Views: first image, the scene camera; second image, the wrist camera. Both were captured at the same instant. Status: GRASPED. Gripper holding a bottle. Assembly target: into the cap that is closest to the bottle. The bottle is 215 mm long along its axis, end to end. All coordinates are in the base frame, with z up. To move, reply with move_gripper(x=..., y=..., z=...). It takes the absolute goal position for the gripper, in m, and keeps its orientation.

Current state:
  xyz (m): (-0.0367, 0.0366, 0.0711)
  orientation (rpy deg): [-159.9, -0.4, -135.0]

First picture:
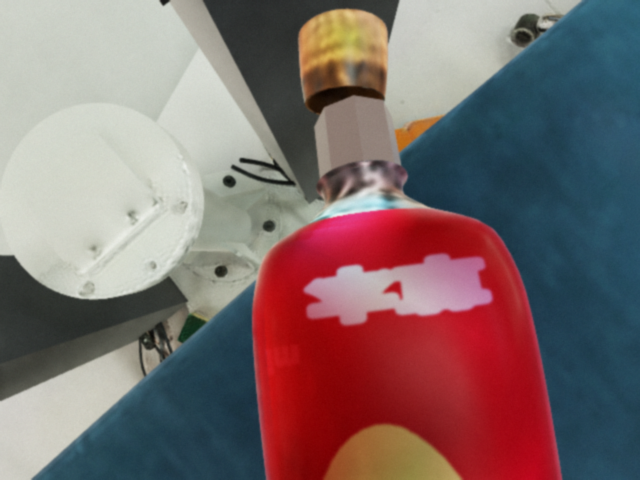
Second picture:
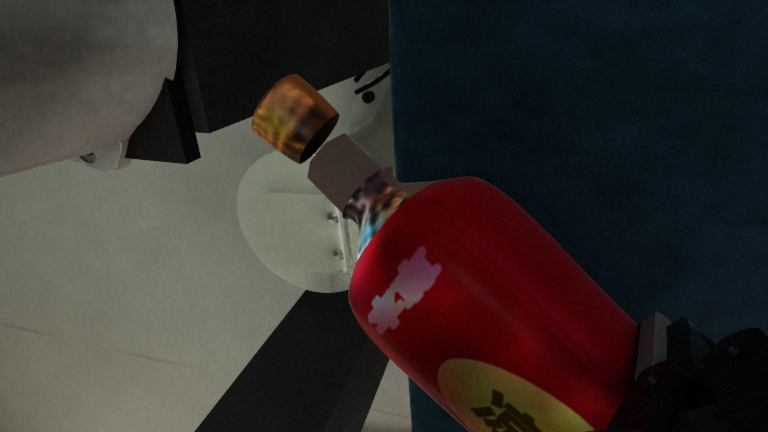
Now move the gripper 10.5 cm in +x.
move_gripper(x=0.0683, y=0.0366, z=0.0711)
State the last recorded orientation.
[-159.9, -0.4, -135.0]
